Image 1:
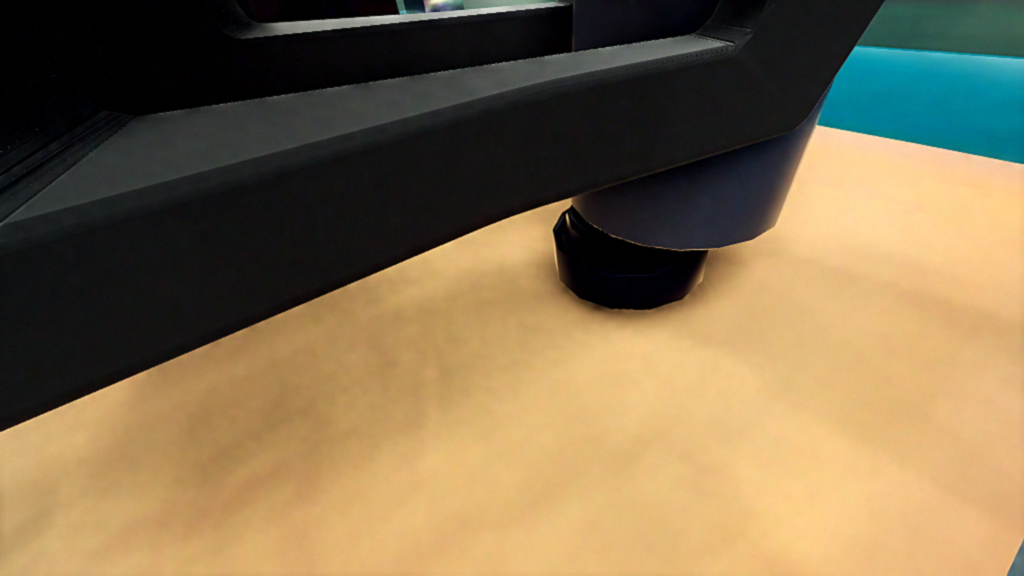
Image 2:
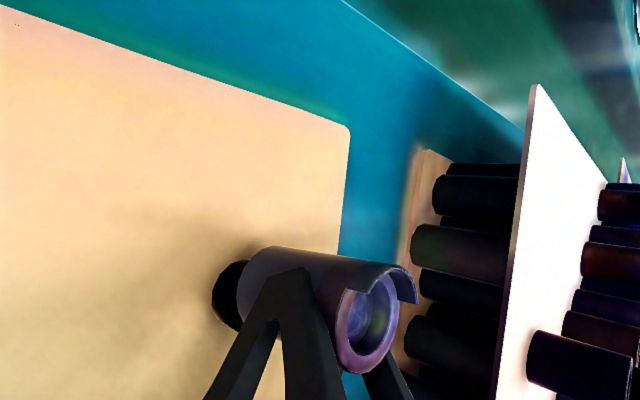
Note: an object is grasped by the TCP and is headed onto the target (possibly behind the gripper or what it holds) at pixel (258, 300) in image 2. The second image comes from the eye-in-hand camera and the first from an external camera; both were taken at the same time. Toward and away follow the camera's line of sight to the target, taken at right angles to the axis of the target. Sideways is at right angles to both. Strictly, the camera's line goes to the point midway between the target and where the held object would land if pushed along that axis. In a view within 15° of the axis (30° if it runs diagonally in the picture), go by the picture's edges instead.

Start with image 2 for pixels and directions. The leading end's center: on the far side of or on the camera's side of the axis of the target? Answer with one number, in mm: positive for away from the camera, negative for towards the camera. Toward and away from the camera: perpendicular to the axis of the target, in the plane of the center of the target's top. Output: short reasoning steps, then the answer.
Image 2: leading end at (271, 288), target at (258, 300)
Image 1: leading end at (668, 196), target at (629, 208)
Let g be the gap along the axis, d the offset away from image 2's camera, and s the offset downward in image 2
s ≈ -5.5 mm
In image 2 it looks 2.3 mm out along the axis: 0.65 g + 0.76 d + 0.02 s = 2.3
In image 1 it looks 1.9 mm out along the axis: 0.85 g - 0.46 d - 0.24 s = 1.9
Solving: g = 1.6 mm, d = 1.8 mm
Answer: +1.8
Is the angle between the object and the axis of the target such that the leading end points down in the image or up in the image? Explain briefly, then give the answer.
Leading end at (271, 288)
30 mm back along its center line: (335, 306)
If it were straight, that would be at (333, 313)
The difference has a component of 7.2 px up in the image
At about 3.47 px/mm, that's 7.2 / 3.47 = 2.1 mm
Its rear end leans asin(2.1 / 30) = 4° that way, so its leading end points down in the image
Answer: Down
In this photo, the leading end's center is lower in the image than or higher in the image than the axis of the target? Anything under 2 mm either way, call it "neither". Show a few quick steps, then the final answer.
Leading end at (271, 288), target at (258, 300)
Gap along the axis ≈ 1.6 mm
Pushed straight on, it lands at (268, 286)
Its miss has a component of 16.3 px up in the image
Scale that way ≈ 2.94 px/mm
Offset = 16.3 / 2.94 = 5.5 mm
Answer: Higher
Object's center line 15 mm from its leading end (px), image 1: (688, 93)
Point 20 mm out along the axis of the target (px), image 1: (637, 72)
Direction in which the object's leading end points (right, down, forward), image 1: [0.07, 0.77, 0.64]
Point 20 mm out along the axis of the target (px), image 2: (296, 317)
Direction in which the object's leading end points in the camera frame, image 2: [-0.73, -0.02, 0.69]
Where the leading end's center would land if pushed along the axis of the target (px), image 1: (667, 205)
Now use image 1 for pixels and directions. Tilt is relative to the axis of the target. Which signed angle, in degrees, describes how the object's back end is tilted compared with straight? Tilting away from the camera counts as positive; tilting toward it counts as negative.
+2°
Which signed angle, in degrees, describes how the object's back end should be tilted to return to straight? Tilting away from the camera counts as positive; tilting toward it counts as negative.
-2°
